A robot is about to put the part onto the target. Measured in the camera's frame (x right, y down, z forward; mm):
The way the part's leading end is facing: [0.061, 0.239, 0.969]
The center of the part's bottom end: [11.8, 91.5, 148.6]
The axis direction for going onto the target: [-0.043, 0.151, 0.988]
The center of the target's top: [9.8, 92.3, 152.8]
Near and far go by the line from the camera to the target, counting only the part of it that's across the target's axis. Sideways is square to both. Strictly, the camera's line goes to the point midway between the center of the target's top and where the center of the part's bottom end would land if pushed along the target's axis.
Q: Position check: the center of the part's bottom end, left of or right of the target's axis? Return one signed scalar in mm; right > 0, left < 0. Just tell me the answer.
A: +2
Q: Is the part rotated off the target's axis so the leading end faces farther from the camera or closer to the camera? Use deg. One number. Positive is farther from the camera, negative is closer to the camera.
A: +6
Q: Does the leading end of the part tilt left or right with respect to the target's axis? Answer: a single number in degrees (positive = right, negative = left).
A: +4
